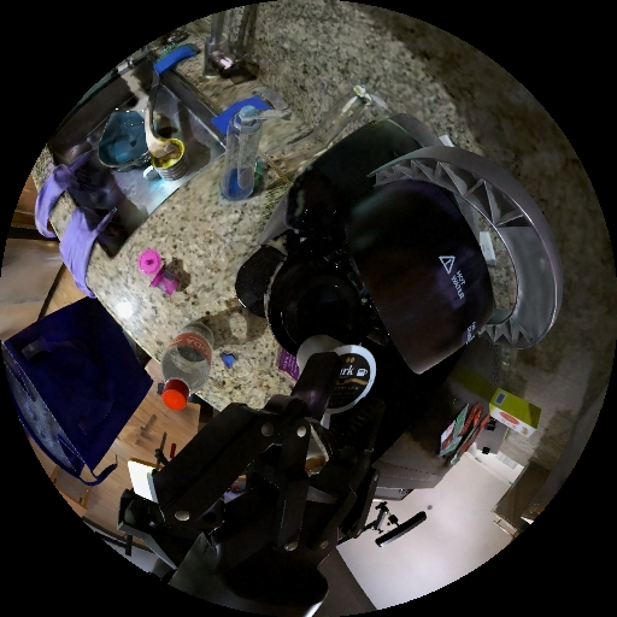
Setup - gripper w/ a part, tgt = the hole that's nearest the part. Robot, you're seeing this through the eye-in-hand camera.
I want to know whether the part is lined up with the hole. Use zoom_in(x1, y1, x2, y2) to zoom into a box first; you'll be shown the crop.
zoom_in(170, 240, 400, 470)
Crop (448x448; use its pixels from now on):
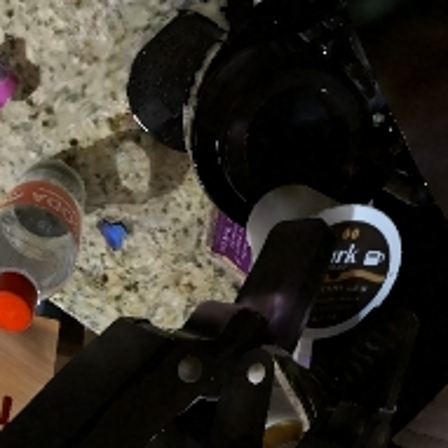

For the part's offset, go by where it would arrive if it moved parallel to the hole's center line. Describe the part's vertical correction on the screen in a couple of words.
Move it up

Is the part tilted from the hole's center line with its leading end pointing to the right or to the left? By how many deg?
0°

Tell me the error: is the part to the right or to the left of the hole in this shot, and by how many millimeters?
To the left, 7 millimeters
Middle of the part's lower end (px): (288, 225)
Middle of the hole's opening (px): (300, 144)
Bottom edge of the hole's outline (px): (299, 198)
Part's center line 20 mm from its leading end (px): (308, 246)
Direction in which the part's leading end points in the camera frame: [-0.34, -0.22, 0.91]
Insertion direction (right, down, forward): [-0.35, -0.19, 0.92]
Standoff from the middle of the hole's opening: 4 mm
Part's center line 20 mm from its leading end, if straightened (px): (308, 245)
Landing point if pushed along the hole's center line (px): (284, 221)
